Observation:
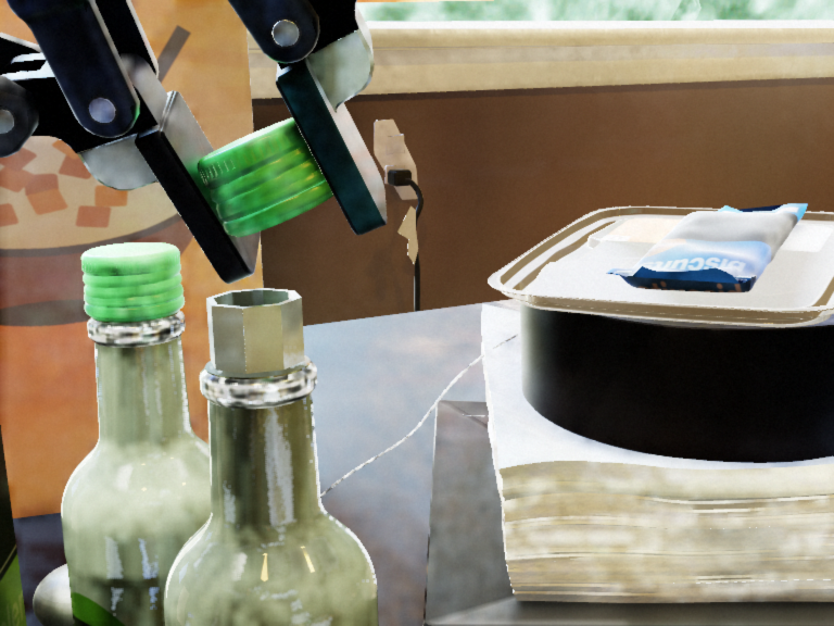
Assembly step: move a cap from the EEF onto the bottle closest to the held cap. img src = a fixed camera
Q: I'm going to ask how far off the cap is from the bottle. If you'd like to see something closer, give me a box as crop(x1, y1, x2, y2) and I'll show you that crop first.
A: crop(170, 80, 450, 360)
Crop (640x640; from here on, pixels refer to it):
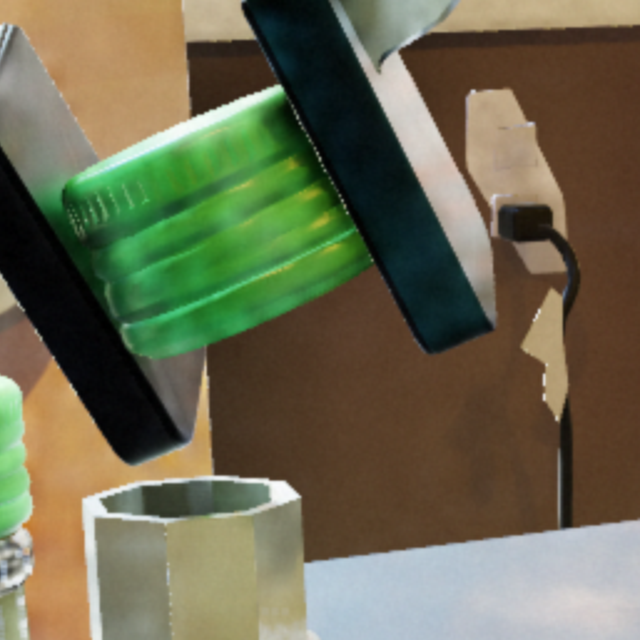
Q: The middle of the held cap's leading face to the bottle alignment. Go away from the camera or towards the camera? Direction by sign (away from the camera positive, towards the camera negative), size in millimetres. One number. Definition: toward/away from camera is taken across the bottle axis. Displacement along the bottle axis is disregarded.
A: 6
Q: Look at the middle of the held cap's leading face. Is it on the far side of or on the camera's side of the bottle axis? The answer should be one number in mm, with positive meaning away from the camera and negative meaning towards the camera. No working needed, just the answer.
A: -6
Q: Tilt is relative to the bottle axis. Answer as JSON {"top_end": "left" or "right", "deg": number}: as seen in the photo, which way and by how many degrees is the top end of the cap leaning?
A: {"top_end": "left", "deg": 21}
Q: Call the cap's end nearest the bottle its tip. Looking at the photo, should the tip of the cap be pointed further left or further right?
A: It should be pointed further left.
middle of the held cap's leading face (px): (266, 306)
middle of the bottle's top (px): (190, 498)
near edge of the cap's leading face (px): (268, 321)
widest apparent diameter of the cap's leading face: 284 px
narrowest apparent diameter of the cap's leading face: 28 px
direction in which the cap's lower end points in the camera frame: [0.39, 0.89, 0.23]
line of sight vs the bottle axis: 78°
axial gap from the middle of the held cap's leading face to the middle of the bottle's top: 18 mm
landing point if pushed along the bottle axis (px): (277, 507)
